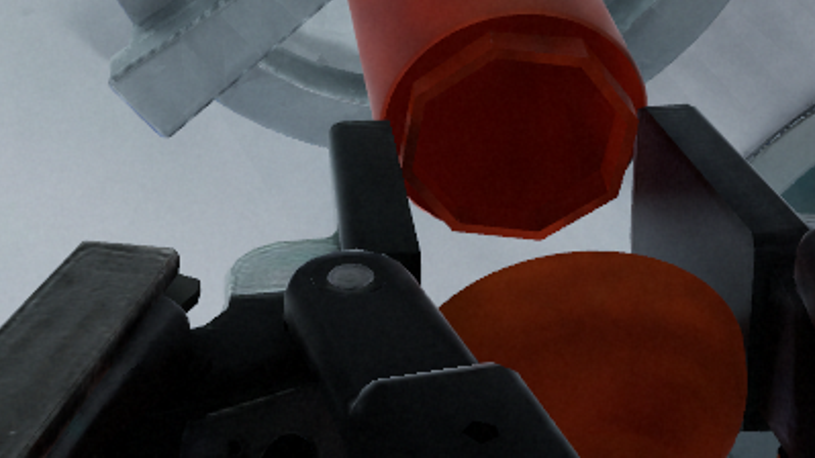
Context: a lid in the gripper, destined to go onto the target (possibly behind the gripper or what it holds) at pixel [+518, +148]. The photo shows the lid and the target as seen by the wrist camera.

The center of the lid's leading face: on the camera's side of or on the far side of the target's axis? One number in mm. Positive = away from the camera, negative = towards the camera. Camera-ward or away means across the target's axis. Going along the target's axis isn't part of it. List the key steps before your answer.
Leading end at [567, 376], target at [518, 148]
Gap along the axis ≈ 34.6 mm
Pushed straight on, it lands at [521, 177]
Its miss has a component of 29.0 px away from the camera
Scale that way ≈ 6.58 px/mm
Offset = 29.0 / 6.58 = 4.4 mm
Answer: 4.4

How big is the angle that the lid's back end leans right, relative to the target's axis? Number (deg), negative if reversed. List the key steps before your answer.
Leading end at [567, 376]
10 mm back along its center line: [589, 454]
If it were straight, that would be at [585, 451]
The difference has a component of 3.0 px right
At about 10.61 px/mm, that's 3.0 / 10.61 = 0.3 mm
Its back end leans asin(0.3 / 10) = 2° that way, so its leading end points left
Answer: 2

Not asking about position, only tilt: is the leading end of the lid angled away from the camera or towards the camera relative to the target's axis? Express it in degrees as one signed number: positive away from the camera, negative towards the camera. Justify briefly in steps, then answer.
If it were straight, the lid would be seen about 45° from end-on
It's seen about 48° from end-on
Its back end leans 48 - 45 = 3° away from the camera, so its leading end points towards the camera
Answer: -3

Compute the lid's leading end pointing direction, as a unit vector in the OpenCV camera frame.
[0.00, -0.53, 0.85]

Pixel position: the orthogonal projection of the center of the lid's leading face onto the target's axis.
[565, 343]
